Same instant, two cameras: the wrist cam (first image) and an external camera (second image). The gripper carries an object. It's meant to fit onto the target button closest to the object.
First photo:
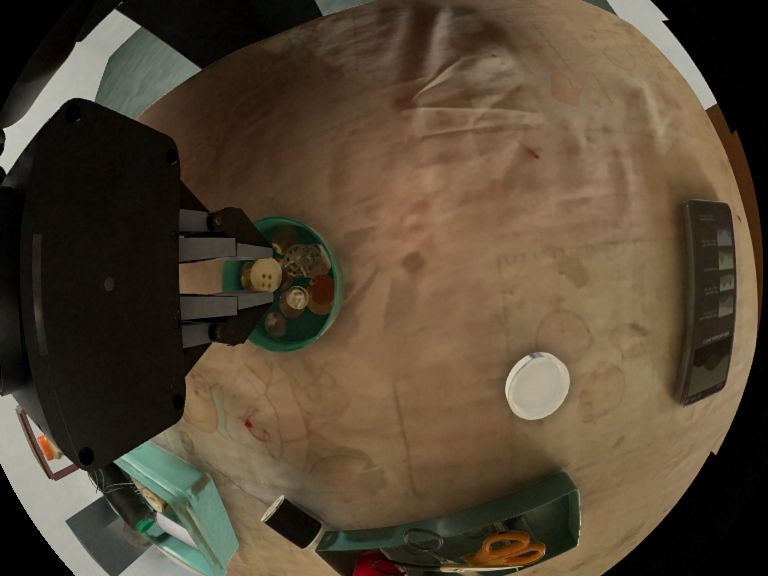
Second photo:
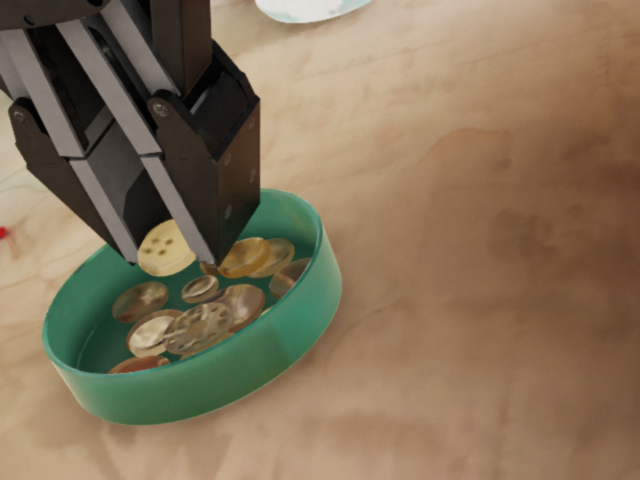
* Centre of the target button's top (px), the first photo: [277, 274]
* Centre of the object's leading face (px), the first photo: [267, 275]
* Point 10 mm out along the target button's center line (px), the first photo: [269, 275]
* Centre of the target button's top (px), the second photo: [225, 307]
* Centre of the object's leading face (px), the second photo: [174, 252]
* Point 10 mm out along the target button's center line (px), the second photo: [212, 280]
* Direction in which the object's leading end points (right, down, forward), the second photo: [0.42, 0.64, 0.64]
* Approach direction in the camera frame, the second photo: [0.35, 0.79, 0.50]
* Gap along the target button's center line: 0.027 m
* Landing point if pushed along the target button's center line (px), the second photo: [211, 328]
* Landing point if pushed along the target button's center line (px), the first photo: [289, 273]
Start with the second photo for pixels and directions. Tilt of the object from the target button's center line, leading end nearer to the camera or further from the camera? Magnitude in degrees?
9.4° further
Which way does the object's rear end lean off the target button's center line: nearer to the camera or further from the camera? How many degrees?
9.4° nearer
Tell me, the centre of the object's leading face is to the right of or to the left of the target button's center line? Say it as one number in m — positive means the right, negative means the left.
-0.006
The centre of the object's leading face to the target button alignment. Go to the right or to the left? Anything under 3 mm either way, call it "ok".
Right
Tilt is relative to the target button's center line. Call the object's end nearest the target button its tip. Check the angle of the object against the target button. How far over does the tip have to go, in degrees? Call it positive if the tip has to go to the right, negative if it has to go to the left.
-7.7°
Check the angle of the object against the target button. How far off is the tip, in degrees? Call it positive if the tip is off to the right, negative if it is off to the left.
+7.7°
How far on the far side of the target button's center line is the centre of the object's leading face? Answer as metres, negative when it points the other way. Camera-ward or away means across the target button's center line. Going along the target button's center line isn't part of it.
-0.007
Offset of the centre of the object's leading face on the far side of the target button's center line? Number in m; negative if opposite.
-0.007
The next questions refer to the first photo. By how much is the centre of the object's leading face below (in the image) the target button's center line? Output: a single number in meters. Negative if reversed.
0.000
